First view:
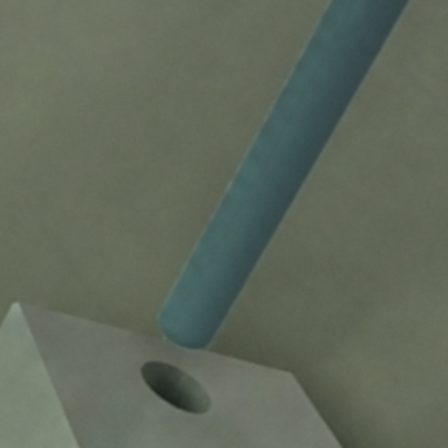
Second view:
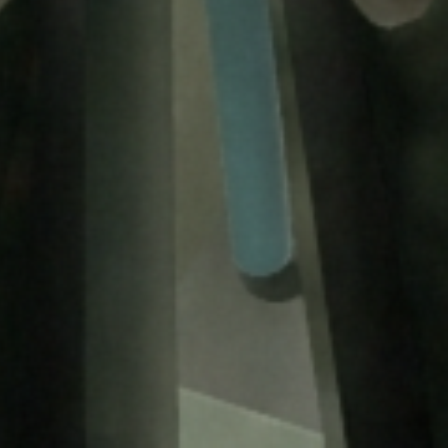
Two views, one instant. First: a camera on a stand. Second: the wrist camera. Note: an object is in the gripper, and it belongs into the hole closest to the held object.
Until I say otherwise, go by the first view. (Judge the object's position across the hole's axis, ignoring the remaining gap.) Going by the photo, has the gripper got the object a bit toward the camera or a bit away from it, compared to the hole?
A bit toward the camera, 1.3 mm.

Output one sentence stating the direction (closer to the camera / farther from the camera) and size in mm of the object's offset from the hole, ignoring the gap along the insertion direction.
The object is 1.3 mm closer to the camera.

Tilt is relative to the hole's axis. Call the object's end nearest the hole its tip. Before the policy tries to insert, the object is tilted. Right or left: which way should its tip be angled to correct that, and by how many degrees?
Left, 2 degrees

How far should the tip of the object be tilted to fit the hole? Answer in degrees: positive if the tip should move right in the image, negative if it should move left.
-2°

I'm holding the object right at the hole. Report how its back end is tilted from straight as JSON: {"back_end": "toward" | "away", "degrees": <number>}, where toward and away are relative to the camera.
{"back_end": "toward", "degrees": 4}

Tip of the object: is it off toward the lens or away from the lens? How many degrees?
Away from the lens, 4°

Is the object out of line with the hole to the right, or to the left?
left

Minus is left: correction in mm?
2.6 mm

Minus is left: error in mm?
-2.6 mm
